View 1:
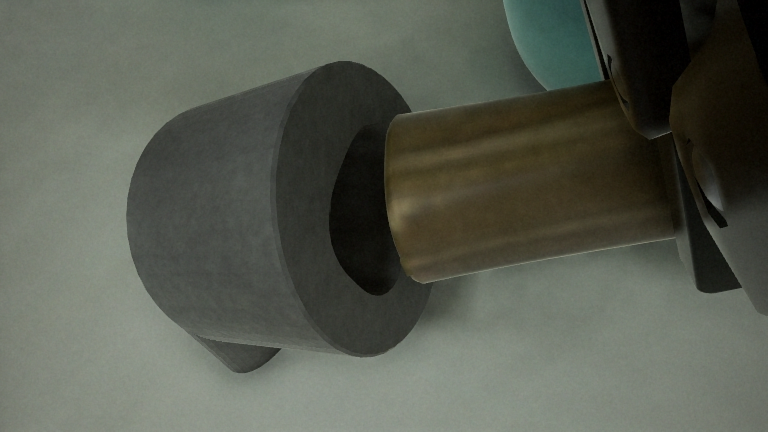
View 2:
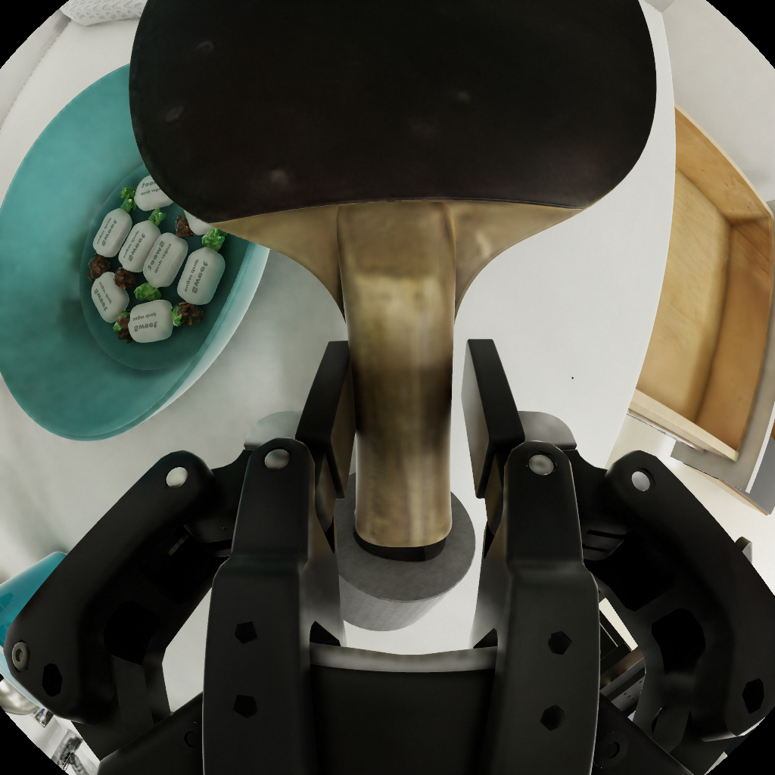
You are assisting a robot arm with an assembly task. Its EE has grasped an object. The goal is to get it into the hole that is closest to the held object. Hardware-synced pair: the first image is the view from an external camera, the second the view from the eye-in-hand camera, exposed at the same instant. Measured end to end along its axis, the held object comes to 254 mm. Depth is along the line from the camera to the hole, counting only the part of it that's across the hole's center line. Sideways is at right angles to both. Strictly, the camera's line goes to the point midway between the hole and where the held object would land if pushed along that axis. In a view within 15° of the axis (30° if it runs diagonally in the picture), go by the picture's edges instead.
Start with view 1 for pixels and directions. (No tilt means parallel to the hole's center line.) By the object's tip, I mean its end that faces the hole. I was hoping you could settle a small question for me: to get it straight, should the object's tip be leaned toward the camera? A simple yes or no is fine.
No
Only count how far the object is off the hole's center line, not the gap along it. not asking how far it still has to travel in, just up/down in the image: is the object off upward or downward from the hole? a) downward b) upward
b
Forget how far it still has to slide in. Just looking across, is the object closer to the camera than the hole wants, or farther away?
closer
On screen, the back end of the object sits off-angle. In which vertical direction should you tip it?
Down
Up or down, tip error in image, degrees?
Down 4°
